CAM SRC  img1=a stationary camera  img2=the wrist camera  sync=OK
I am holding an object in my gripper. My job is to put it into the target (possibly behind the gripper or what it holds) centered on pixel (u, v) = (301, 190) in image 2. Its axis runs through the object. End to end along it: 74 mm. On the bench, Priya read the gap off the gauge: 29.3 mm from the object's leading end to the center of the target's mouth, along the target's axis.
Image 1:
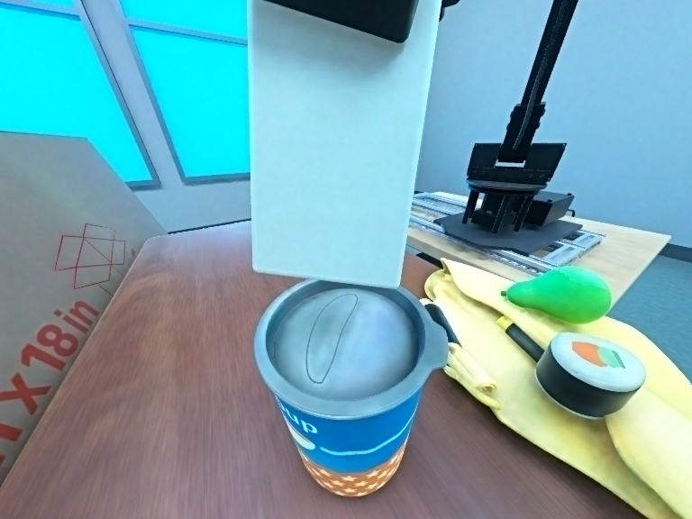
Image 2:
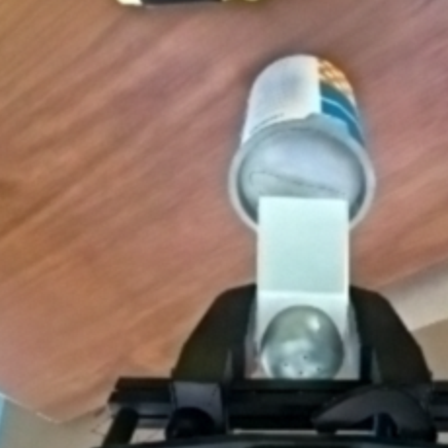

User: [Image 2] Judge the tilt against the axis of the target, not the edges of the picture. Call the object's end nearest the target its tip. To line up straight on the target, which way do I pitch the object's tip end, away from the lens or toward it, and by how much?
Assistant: Toward the lens, 7°

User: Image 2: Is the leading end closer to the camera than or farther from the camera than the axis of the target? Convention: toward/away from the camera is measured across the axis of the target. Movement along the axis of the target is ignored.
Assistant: Farther

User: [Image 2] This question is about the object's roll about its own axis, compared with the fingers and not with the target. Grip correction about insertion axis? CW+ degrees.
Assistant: -2°

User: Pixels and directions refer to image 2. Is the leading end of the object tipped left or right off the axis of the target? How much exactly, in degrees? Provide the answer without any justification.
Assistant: 0 degrees
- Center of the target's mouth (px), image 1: [345, 318]
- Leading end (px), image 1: [333, 250]
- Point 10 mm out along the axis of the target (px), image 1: [344, 298]
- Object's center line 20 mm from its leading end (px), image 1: [338, 185]
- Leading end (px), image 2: [301, 236]
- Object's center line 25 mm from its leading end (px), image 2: [301, 272]
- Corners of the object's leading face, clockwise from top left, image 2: [259, 194], [348, 198], [339, 273], [259, 270]
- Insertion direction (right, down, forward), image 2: [0.01, -0.70, 0.72]
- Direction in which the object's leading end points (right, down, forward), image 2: [0.00, -0.61, 0.79]
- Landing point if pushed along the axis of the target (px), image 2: [302, 195]
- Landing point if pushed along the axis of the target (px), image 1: [337, 318]
